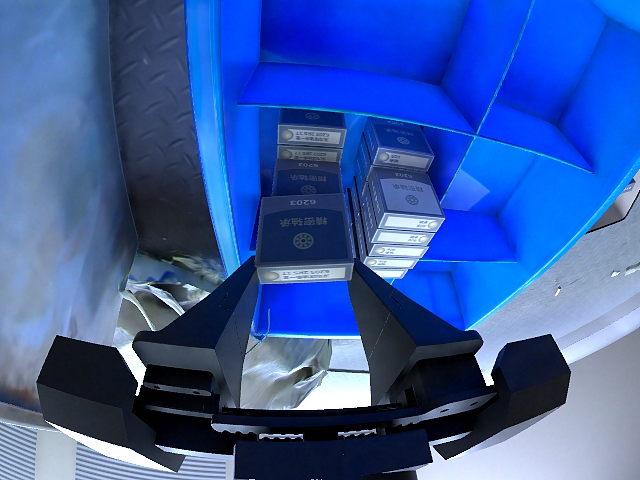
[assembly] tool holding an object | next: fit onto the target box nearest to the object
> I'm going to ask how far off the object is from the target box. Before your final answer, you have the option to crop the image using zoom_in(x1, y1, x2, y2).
zoom_in(190, 100, 420, 330)
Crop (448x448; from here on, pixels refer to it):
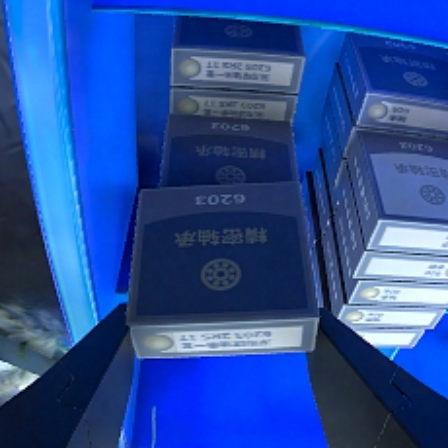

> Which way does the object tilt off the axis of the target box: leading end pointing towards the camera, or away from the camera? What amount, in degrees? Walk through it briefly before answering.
If it were straight, the object would be seen about 46° from end-on
It's seen about 45° from end-on
Its tail end leans 46 - 45 = 1° towards the camera, so its leading end points away from the camera
Final answer: 1° away

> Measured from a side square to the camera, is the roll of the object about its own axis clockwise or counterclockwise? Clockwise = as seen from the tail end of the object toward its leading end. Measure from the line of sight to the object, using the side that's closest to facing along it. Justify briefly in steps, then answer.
Across its leading end, its midline runs from [143, 208] to [299, 200]
Square to the camera, that would run from [143, 205] to [299, 203]
So it's rolled about 3° counterclockwise
Final answer: Counterclockwise

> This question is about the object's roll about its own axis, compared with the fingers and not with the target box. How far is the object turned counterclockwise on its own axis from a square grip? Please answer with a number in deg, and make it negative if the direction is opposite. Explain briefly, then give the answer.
Across its leading end, its midline runs from [143, 208] to [299, 200]
Square in the fingers, that would run from [142, 201] to [298, 207]
So it's rolled about 7° counterclockwise
Final answer: 7

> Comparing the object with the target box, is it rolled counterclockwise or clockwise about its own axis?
Counterclockwise

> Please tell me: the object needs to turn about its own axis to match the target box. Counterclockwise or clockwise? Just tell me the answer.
Clockwise

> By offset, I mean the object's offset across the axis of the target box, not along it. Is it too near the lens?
Yes

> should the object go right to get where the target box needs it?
yes

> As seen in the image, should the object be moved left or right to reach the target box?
Right

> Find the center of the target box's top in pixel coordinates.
[233, 103]

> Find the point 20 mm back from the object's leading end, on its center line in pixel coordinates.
[222, 257]

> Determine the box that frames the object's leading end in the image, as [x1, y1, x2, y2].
[139, 180, 300, 226]

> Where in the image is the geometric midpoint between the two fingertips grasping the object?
[229, 315]

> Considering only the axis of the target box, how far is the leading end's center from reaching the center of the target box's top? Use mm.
51.5 mm

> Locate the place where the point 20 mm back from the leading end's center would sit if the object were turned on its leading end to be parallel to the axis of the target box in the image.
[221, 258]

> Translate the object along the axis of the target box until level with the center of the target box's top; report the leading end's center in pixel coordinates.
[221, 98]
